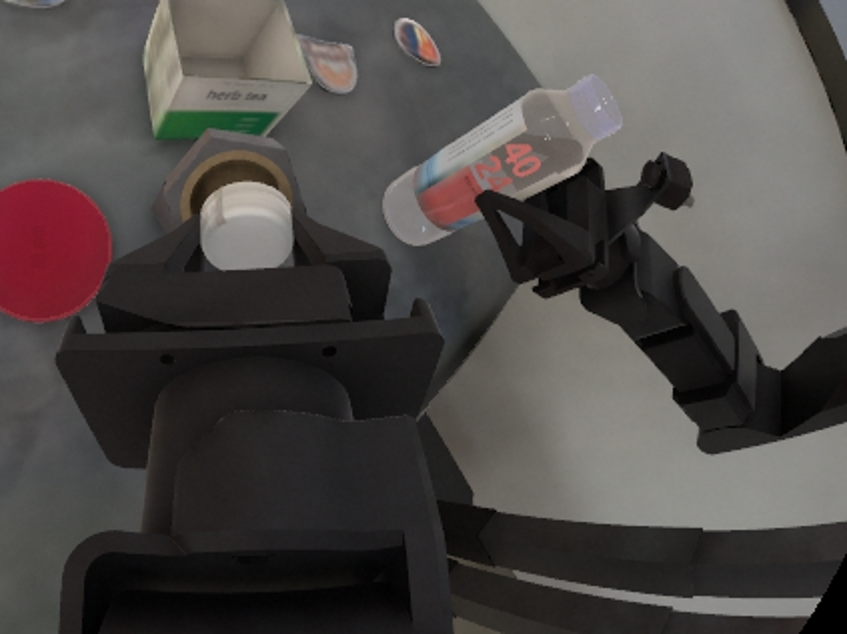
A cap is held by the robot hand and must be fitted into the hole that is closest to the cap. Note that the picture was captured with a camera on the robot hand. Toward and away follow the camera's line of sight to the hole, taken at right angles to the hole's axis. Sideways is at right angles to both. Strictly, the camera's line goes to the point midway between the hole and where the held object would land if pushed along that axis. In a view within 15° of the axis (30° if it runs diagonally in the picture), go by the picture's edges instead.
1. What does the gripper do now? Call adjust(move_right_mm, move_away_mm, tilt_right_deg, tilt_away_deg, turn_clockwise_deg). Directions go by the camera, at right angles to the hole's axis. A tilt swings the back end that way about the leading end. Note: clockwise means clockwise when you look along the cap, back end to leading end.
adjust(-2.2, -2.6, 13, -21, 0)

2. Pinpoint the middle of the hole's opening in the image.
(237, 206)

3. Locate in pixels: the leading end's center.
(246, 216)

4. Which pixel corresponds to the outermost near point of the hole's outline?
(220, 162)

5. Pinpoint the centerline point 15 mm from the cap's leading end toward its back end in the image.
(247, 238)

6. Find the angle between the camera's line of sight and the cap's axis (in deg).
41

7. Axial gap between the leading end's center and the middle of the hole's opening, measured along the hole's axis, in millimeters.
Can't tell exactly at this size: roughly 5 to 29 mm. A closer look would help.

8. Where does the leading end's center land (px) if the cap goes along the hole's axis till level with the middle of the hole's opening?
(243, 209)

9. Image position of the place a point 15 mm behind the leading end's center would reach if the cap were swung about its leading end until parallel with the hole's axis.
(250, 226)
